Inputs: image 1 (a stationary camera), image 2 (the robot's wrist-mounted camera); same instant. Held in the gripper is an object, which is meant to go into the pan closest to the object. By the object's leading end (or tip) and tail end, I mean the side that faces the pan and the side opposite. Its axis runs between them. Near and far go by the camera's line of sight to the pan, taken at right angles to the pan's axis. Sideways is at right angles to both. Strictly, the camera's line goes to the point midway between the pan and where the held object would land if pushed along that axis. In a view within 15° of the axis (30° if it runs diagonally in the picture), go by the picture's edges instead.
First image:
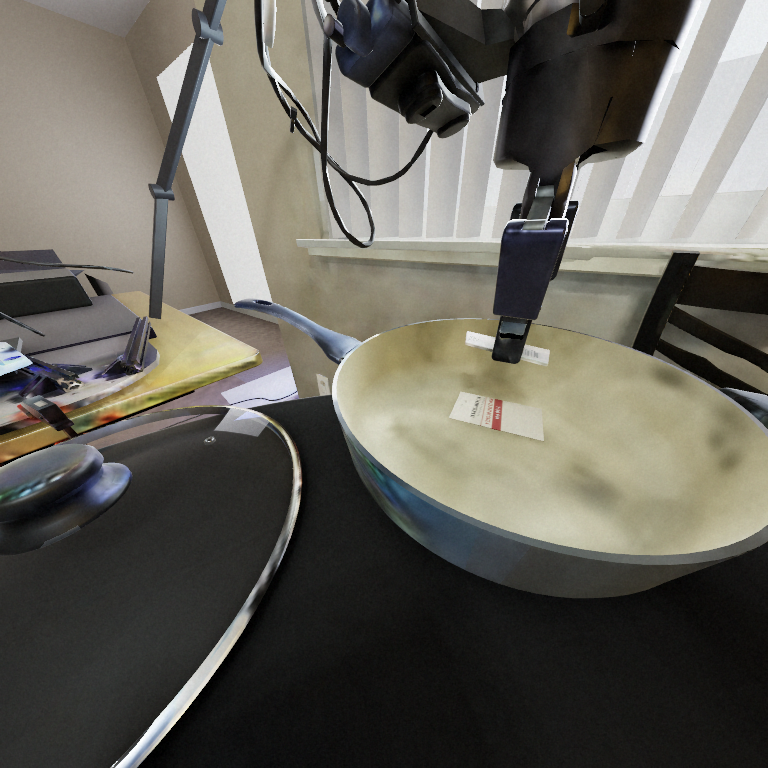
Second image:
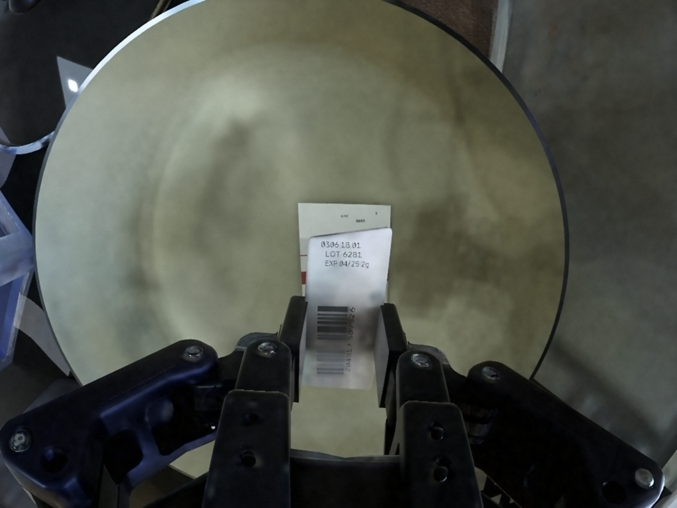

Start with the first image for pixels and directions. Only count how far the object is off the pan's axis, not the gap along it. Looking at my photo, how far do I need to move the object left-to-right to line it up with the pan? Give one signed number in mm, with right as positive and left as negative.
+5.0 mm
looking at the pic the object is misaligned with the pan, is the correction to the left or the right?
to the right
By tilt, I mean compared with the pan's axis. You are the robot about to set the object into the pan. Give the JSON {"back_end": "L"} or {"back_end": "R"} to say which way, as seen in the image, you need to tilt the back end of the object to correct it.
{"back_end": "L"}
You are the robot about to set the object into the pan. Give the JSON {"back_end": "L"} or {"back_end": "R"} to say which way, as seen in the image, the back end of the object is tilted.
{"back_end": "R"}
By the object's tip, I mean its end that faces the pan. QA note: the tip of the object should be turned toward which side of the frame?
Right
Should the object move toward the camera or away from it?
toward
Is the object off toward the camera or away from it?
away
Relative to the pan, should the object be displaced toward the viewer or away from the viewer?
Toward the viewer
